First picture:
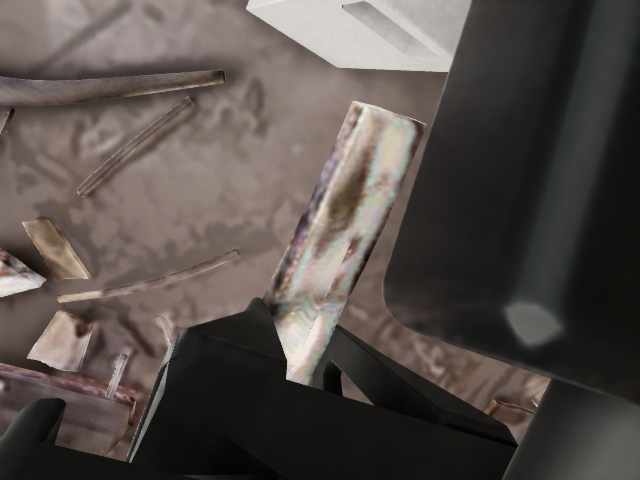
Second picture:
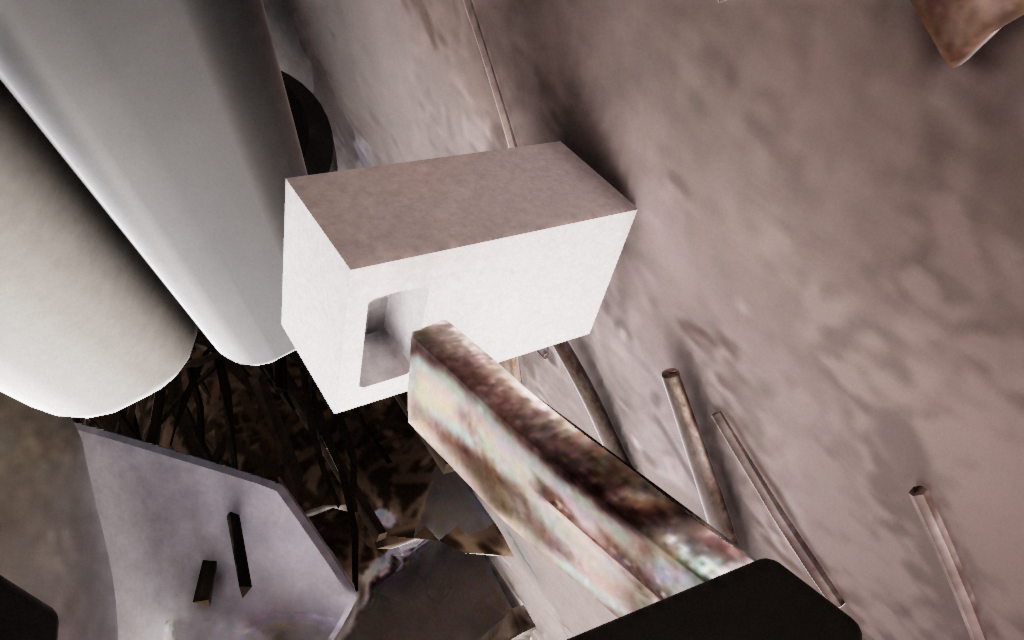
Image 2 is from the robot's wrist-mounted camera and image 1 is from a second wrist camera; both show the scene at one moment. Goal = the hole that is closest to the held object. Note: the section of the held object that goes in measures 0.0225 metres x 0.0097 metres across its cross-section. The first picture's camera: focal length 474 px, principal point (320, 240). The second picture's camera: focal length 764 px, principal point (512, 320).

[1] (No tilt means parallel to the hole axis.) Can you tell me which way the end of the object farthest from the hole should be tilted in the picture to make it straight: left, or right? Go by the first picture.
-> Left

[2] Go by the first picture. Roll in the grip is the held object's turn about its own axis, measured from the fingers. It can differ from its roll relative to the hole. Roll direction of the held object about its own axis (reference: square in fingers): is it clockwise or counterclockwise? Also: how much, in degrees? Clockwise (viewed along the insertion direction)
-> Clockwise, 21°

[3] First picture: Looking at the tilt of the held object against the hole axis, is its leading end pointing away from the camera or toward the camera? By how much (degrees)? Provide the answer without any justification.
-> Toward, 11°

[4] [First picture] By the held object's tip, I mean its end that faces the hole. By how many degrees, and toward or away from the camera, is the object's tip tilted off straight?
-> 11 degrees, toward the camera.

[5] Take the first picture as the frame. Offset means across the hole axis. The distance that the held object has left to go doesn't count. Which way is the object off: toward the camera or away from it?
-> Away from the camera, 1.8 mm.

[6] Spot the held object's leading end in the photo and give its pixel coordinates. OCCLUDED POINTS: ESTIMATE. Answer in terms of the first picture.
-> (392, 110)

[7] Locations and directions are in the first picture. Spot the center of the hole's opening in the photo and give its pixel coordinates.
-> (389, 31)

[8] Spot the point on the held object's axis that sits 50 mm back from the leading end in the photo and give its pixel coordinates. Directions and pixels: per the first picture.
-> (324, 264)

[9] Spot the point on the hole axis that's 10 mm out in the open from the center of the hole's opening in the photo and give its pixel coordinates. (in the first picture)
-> (373, 66)

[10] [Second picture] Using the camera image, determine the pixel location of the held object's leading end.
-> (423, 367)

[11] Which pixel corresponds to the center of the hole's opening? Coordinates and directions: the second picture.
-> (393, 338)

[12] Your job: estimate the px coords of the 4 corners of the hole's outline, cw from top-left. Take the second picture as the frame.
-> (368, 298), (430, 284), (413, 372), (357, 389)

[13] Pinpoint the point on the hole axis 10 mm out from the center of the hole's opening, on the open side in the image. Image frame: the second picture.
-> (414, 368)

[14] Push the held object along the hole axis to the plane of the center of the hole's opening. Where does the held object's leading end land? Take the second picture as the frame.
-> (382, 310)

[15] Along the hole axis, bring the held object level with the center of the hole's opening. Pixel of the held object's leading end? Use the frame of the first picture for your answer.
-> (421, 49)

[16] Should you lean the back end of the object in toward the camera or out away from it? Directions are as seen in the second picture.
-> away

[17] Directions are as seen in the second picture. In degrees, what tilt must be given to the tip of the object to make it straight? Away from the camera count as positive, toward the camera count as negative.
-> -2°
